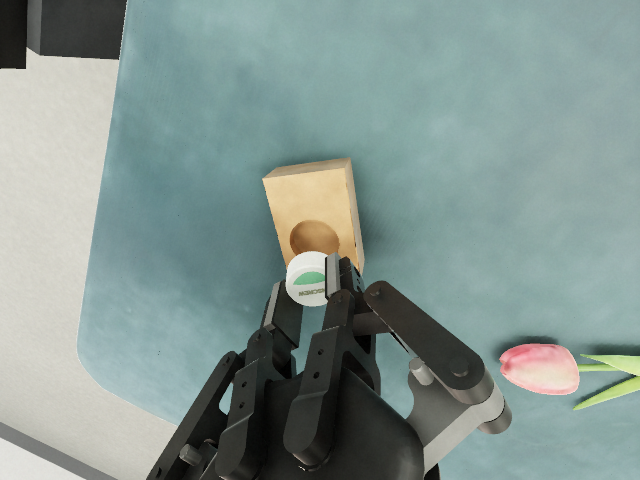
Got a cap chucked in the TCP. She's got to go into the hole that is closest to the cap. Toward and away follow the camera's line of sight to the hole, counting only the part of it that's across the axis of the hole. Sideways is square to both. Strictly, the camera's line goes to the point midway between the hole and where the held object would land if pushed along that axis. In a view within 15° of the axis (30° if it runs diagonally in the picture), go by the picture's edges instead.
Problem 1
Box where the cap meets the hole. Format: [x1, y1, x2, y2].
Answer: [280, 200, 410, 330]
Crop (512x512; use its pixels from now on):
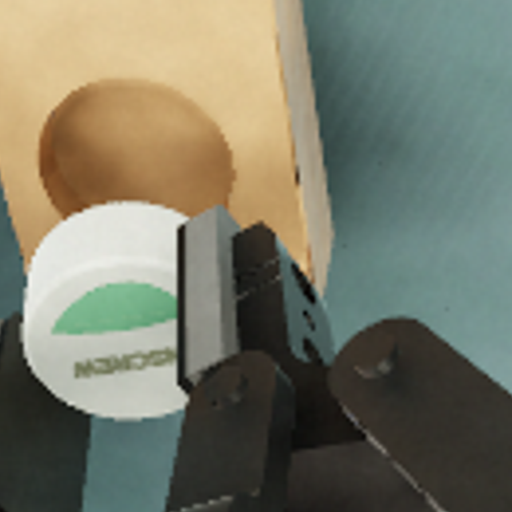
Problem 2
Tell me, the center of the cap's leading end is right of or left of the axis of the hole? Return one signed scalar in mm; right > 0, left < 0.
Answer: 6.9
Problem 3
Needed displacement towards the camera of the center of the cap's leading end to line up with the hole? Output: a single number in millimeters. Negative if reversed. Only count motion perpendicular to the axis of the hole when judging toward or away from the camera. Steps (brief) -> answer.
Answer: Leading end at (130, 285), hole at (134, 169)
Gap along the axis ≈ 19.9 mm
Pushed straight in, it lands at (156, 221)
Its miss has a component of 37.8 px farther from the camera
Scale that way ≈ 5.01 px/mm
Offset = 37.8 / 5.01 = 7.5 mm
Final answer: 7.5
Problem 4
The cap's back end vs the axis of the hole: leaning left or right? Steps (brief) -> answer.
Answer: Leading end at (130, 285)
10 mm back along its center line: (128, 327)
If it were straight, that would be at (114, 322)
The difference has a component of 14.5 px right
At about 6.71 px/mm, that's 14.5 / 6.71 = 2.2 mm
Its back end leans asin(2.2 / 10) = 13° that way, so its leading end points left
Final answer: right
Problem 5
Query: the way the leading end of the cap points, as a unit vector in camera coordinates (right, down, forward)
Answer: [0.00, -0.53, 0.85]
